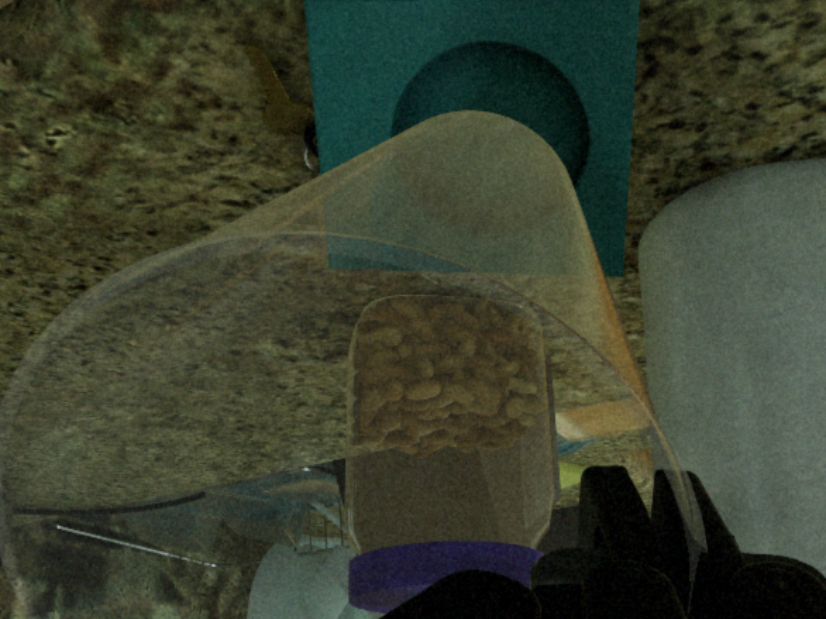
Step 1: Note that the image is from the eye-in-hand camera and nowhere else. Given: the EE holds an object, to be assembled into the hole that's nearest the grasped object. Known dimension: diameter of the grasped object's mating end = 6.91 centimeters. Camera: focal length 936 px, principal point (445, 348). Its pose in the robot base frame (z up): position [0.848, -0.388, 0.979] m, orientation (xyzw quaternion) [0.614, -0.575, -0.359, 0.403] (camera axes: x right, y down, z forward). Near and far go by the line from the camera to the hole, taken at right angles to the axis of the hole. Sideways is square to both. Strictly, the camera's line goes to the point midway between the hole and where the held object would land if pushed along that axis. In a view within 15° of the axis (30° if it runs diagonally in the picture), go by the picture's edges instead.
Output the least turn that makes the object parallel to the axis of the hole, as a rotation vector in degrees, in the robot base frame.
[0, -1, 0]
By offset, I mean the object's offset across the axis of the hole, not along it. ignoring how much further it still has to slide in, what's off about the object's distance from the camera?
it's too far
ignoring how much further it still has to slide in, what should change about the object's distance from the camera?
make it closer
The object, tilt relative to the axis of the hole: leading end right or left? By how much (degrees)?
left, 0.1 degrees
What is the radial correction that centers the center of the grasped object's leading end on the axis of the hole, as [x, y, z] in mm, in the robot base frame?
[11.3, -0.8, -8.4]
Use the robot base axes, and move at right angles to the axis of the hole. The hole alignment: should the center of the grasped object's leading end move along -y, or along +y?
-y
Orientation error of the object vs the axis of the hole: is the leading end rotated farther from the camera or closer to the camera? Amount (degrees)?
farther, 0.6 degrees
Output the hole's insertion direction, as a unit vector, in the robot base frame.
[-0.59, -0.22, -0.78]
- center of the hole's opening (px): (488, 144)
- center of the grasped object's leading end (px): (473, 209)
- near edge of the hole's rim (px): (527, 48)
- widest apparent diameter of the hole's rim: 200 px
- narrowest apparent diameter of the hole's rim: 195 px
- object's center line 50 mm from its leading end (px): (452, 265)
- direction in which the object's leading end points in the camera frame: [0.15, -0.45, 0.88]
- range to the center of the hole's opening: 33.5 cm
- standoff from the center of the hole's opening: 28.4 mm
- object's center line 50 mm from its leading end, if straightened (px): (451, 266)
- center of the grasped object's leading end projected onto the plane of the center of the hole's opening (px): (483, 183)
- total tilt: 0.6 degrees
